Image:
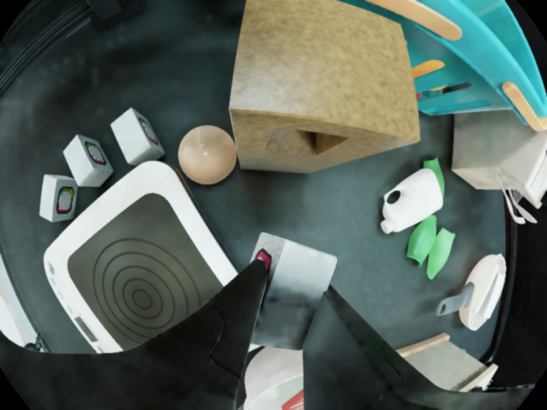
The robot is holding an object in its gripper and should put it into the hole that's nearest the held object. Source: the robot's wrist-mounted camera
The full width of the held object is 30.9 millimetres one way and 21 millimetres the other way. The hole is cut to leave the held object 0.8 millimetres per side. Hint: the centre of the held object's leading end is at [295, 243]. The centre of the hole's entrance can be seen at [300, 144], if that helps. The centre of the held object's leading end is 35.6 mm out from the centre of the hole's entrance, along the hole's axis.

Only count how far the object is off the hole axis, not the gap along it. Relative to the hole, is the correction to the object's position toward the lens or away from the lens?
Toward the lens

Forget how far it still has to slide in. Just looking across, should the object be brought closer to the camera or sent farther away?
closer

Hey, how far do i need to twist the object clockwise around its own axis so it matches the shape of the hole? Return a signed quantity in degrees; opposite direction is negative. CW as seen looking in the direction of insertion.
-9

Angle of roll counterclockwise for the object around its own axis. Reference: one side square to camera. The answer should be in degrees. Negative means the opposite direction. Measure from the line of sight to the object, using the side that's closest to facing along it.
-24

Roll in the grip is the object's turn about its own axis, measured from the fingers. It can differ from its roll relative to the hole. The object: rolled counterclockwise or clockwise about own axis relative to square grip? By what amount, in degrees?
clockwise, 10 degrees

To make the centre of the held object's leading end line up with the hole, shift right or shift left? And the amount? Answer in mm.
left, 0.3 mm

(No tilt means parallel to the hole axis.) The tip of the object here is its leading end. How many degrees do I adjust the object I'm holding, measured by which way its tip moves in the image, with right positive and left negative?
-15°

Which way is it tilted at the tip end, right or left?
right

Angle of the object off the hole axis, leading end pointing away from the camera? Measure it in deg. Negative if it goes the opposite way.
13

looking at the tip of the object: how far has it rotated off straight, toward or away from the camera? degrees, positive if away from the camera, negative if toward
+13°

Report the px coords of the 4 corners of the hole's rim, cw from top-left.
[274, 127], [351, 137], [316, 155], [264, 150]

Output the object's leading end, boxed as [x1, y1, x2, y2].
[261, 231, 339, 257]

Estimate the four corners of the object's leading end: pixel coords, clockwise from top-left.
[261, 231], [286, 239], [339, 257], [301, 245]

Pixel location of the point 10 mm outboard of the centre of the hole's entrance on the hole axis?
[299, 172]

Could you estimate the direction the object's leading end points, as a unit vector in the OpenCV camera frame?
[0.34, -0.93, 0.14]

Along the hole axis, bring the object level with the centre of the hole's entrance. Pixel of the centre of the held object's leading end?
[301, 147]

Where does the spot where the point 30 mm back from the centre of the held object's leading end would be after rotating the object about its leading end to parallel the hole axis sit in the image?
[289, 313]
